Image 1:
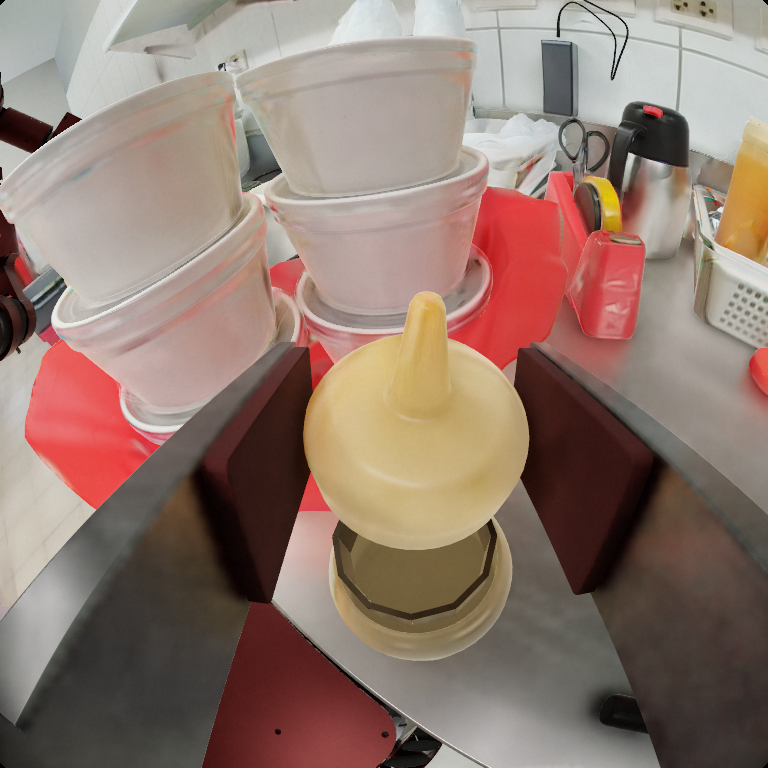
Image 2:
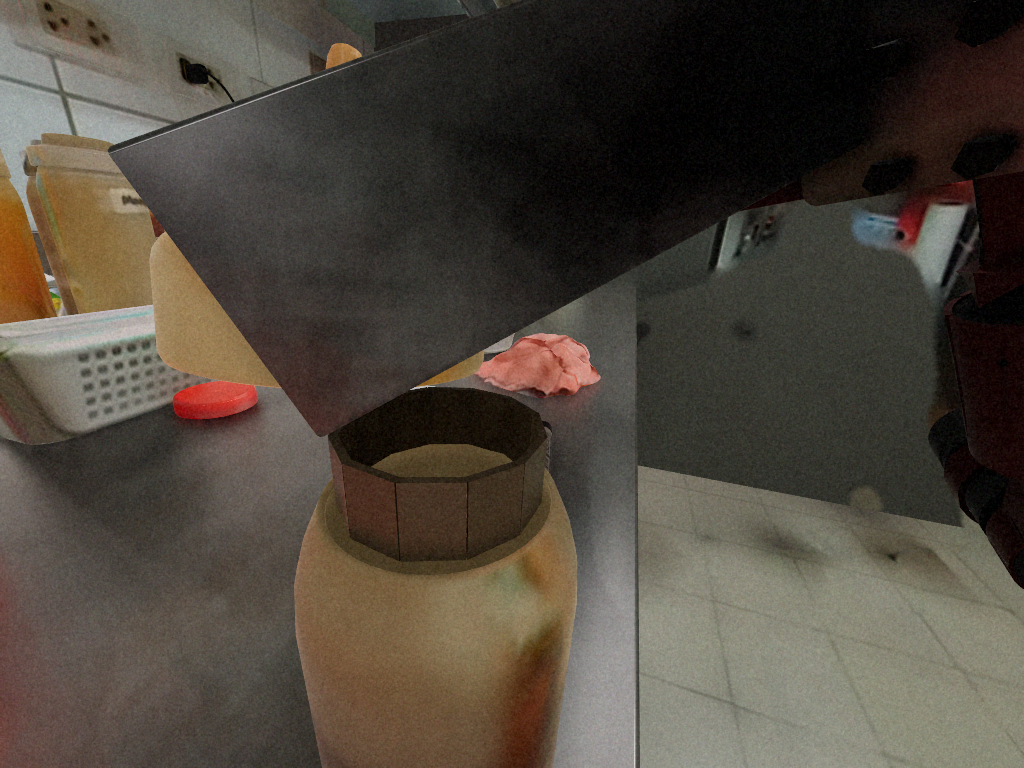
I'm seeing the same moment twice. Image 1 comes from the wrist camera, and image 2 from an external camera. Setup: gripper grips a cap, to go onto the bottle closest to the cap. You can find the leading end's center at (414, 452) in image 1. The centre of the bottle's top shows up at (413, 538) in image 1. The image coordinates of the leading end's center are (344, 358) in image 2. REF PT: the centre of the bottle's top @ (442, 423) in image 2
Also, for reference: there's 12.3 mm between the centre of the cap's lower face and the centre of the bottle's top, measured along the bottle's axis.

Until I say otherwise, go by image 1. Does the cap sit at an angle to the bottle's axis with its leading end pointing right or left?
Left

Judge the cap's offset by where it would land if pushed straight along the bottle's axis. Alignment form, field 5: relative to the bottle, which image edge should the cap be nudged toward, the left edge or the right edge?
Left edge

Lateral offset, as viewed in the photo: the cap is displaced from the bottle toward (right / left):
Right
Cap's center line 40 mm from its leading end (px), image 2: (346, 58)
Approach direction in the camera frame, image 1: [0.14, 0.67, 0.73]

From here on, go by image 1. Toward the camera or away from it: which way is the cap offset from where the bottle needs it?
Away
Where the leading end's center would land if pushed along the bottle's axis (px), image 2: (351, 430)
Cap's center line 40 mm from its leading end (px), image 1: (427, 304)
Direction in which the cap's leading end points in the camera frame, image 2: [-0.10, 0.97, 0.21]
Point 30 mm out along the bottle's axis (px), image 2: (441, 240)
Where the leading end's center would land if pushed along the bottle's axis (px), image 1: (418, 479)

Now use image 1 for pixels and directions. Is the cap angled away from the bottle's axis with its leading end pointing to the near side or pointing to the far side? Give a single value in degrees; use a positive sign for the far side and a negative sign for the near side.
6.4

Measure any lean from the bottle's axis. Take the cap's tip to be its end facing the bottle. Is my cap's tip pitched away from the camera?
Yes.
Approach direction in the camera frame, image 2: [-0.05, 0.94, 0.35]
